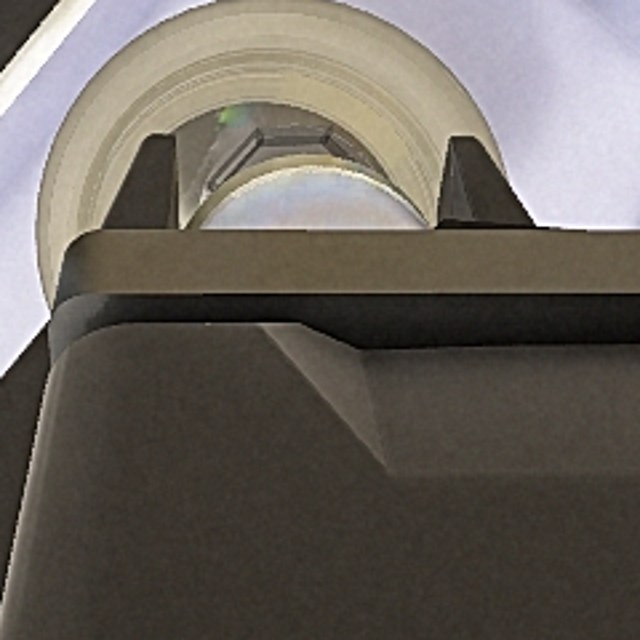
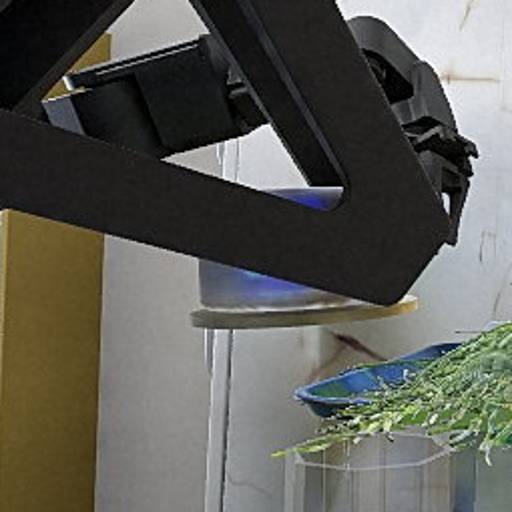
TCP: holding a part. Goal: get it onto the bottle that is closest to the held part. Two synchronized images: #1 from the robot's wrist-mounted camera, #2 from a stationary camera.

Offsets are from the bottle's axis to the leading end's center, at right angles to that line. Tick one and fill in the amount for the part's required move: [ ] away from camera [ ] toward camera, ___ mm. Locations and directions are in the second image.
Away from camera, 2 mm

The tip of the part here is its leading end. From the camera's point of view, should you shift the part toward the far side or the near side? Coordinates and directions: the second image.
The far side

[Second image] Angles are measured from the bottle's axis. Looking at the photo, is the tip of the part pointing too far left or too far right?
It's pointing too far right.

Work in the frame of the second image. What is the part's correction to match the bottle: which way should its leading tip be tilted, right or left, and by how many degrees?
Left, 4 degrees

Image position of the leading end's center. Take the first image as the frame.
(308, 293)

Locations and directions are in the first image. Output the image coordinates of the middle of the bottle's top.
(298, 216)

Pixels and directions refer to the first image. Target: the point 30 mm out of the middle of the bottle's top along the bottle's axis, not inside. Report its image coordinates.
(310, 206)

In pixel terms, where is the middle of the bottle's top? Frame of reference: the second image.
(370, 448)

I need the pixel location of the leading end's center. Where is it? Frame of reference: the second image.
(307, 314)

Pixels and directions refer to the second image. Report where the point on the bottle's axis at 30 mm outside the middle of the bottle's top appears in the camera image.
(374, 251)

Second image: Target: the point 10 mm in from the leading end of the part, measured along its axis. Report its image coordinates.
(304, 248)

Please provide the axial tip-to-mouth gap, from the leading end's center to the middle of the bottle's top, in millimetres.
21 mm

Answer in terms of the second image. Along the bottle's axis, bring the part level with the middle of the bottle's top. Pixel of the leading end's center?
(303, 454)

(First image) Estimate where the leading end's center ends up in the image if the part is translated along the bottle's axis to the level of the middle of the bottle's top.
(300, 291)

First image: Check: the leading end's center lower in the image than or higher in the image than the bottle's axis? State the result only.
lower

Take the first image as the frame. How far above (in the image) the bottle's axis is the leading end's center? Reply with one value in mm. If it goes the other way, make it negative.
-10
